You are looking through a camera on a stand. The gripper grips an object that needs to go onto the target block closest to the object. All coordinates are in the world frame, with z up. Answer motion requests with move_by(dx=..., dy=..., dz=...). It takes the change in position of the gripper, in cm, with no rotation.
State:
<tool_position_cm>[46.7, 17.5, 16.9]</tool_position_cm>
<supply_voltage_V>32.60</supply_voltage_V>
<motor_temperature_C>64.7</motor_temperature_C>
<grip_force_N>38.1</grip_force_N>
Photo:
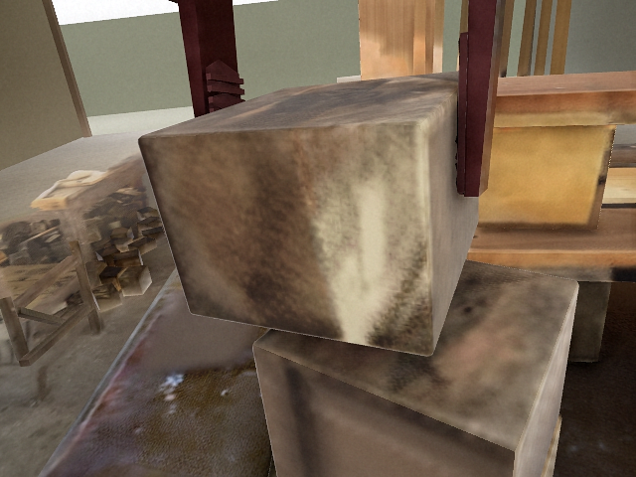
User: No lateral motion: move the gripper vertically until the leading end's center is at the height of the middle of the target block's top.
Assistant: move_by(dx=0.0, dy=0.0, dz=-0.7)
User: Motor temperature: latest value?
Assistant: 64.7 C
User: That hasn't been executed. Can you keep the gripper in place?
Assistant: move_by(dx=0.0, dy=0.0, dz=0.0)
